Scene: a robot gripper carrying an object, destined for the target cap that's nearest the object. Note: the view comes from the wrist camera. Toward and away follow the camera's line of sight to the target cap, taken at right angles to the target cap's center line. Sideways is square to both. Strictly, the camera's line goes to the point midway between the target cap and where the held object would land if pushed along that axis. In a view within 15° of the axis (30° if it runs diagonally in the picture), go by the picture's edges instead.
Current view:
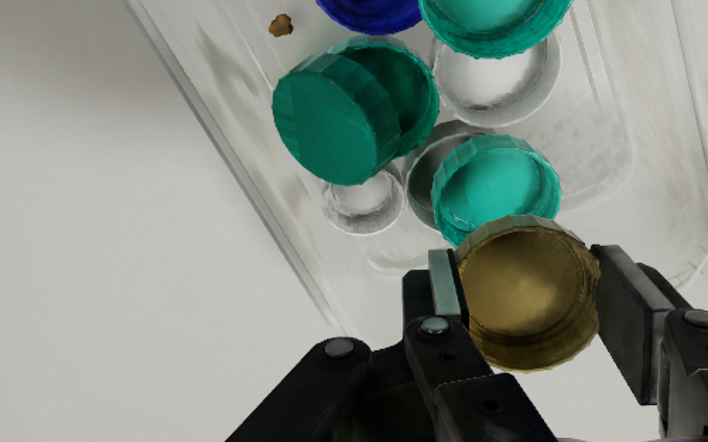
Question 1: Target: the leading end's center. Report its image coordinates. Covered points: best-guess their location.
[518, 281]
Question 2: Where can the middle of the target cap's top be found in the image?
[499, 205]
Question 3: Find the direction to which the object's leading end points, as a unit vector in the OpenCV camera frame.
[0.02, -0.21, 0.98]
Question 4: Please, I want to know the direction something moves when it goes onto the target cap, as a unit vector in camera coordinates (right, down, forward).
[-0.08, -0.44, 0.89]
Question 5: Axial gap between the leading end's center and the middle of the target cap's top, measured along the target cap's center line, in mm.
32.3 mm
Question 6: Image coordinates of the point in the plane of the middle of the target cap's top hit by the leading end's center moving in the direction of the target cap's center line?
[490, 214]
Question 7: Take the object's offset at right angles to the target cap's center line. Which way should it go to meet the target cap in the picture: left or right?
Right
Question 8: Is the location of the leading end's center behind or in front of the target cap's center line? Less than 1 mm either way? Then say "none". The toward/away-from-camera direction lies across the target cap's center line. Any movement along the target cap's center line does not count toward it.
behind
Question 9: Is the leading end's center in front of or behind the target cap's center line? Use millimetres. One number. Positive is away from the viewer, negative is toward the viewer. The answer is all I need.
2.1
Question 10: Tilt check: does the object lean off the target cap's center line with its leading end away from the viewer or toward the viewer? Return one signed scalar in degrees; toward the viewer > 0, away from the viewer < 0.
-15.1
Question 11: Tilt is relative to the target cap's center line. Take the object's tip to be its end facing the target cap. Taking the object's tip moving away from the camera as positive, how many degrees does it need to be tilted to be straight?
-15.1°
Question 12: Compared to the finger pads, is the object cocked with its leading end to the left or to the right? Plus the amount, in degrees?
right, 0.1 degrees
